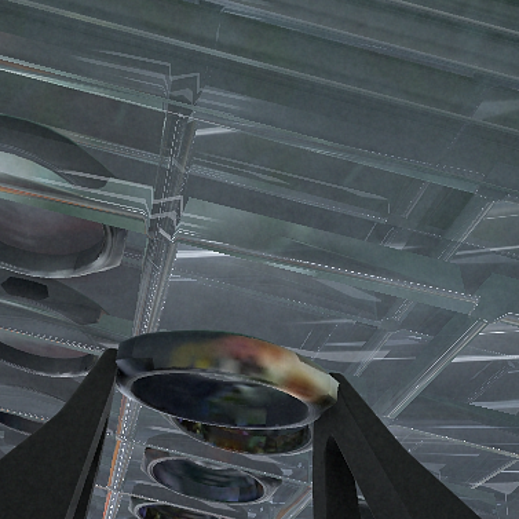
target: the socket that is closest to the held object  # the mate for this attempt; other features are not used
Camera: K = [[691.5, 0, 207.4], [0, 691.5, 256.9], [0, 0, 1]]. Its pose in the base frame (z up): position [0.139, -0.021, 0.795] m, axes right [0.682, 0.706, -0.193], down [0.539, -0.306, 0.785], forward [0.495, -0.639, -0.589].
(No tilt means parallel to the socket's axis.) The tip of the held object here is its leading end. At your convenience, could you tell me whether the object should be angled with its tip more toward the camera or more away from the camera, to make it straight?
Away

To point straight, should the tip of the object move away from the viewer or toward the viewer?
away
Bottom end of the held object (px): (225, 357)

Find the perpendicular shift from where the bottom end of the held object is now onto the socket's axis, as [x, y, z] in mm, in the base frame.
[8.5, 11.2, 0.0]
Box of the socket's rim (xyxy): [146, 237, 471, 415]

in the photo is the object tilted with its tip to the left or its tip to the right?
left

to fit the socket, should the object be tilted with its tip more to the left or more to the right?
right

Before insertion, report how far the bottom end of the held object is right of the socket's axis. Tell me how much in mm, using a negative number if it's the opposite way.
-13.9

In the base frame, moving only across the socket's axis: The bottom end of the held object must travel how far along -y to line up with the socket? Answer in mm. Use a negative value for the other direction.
-11.2
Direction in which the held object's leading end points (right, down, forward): [0.14, -0.89, 0.44]
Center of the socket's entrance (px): (287, 338)

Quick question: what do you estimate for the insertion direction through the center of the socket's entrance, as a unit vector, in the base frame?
[0.00, 0.00, -1.00]
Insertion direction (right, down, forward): [0.19, -0.78, 0.59]
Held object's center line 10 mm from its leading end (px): (219, 397)

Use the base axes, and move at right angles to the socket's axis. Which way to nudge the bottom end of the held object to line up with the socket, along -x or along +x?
+x
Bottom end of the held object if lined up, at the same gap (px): (283, 363)
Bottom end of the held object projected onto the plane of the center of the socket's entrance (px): (230, 332)
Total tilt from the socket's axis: 11 degrees
